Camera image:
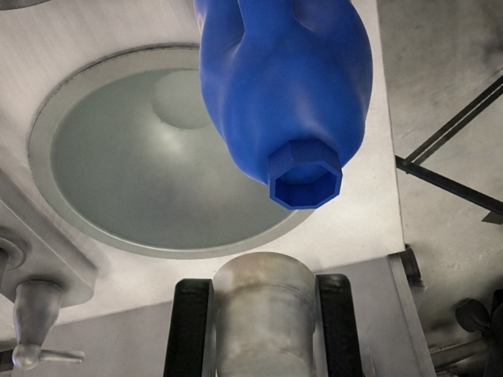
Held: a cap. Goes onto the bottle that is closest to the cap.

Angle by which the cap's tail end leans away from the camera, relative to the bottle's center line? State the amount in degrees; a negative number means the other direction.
-14
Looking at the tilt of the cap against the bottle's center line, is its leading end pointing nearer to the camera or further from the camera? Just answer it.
Further
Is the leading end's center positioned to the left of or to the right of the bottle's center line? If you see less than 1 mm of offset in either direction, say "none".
Left
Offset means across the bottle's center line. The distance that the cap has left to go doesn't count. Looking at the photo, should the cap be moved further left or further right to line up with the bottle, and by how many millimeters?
Further right, 13.5 mm
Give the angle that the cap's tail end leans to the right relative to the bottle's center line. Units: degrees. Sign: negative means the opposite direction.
-3
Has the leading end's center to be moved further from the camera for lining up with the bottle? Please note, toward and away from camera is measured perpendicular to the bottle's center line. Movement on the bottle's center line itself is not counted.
No
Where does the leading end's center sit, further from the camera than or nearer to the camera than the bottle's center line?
Further
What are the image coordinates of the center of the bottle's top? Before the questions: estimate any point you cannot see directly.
(305, 187)
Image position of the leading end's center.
(264, 289)
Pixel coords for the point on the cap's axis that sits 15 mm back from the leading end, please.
(264, 341)
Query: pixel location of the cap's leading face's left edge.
(211, 293)
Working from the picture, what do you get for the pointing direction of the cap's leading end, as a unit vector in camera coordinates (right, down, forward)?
[0.02, -0.58, 0.81]
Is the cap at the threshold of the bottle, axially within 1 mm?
No
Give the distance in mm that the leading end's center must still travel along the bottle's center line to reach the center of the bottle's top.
25.7 mm
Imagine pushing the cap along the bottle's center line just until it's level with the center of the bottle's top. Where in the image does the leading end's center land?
(255, 204)
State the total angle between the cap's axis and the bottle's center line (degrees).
14°
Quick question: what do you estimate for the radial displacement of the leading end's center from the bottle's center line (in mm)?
14.2 mm
